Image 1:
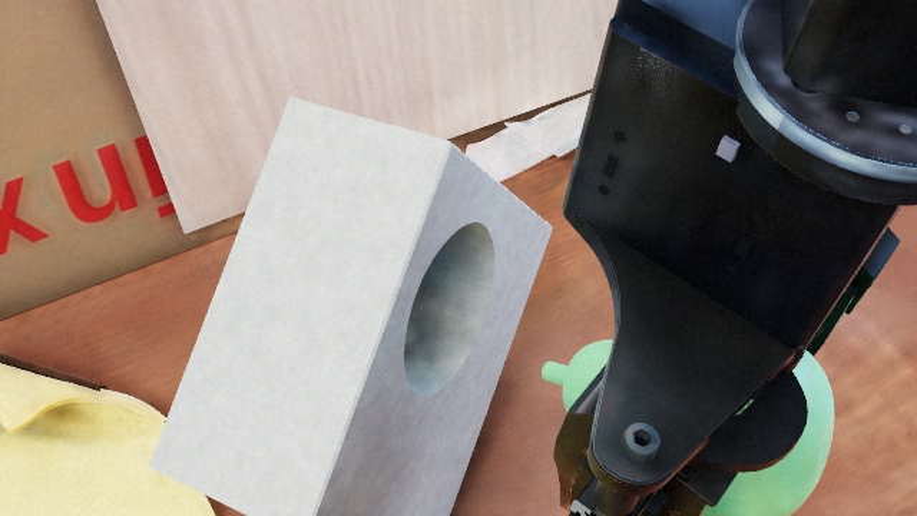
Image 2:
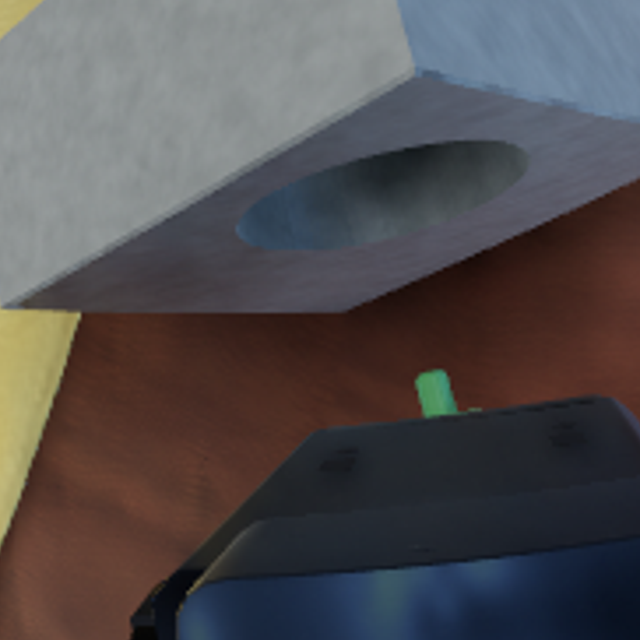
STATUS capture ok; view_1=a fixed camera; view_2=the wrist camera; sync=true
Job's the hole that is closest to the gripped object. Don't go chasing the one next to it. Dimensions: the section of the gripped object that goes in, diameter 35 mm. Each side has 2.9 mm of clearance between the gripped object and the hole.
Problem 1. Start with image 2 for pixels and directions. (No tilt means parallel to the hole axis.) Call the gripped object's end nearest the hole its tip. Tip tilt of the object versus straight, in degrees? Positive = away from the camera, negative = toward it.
+6°
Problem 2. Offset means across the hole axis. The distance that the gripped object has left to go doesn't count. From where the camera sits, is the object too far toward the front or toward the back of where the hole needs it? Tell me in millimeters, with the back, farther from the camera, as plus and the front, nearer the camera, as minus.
+8.6 mm
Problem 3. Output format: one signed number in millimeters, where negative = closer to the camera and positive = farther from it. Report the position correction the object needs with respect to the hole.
-8.6
